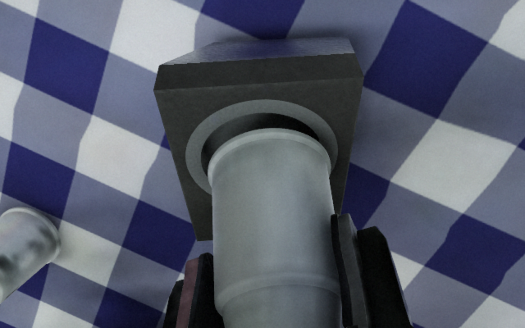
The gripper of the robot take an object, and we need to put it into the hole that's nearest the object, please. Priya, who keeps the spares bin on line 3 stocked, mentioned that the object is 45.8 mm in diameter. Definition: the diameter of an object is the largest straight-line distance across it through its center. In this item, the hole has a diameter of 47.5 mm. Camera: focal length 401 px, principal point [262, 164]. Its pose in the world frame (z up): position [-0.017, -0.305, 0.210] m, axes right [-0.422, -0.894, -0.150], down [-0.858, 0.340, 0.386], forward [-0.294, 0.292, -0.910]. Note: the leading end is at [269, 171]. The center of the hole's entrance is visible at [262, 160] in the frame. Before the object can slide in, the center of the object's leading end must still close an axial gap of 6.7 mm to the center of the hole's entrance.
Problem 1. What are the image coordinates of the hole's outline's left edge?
[201, 165]
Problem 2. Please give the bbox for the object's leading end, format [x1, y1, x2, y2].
[208, 127, 329, 205]
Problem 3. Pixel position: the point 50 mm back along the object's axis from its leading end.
[280, 301]
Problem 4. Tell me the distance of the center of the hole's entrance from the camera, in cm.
15.7 cm
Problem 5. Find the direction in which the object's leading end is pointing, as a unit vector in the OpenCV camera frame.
[-0.06, -0.76, 0.65]
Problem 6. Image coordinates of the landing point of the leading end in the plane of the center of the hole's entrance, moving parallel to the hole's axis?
[268, 158]
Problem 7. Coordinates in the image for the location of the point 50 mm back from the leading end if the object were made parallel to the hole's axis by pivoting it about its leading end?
[279, 297]
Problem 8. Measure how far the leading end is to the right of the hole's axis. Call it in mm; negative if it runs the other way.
2
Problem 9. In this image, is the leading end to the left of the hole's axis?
no
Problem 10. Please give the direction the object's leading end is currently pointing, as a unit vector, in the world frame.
[0.48, -0.01, -0.88]
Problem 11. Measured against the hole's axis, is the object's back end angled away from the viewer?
yes
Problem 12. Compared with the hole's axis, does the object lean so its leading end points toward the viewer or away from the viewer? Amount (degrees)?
toward, 3°
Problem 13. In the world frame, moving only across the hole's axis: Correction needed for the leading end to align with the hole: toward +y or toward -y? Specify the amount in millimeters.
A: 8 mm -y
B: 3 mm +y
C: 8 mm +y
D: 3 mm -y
B
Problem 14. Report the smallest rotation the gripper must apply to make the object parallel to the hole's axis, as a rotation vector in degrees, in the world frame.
[1, 3, 0]
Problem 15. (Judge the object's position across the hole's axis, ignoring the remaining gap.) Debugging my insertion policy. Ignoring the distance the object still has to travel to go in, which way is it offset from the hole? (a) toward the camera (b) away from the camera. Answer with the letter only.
a
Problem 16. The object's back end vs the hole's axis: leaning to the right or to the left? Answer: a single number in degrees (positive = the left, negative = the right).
0
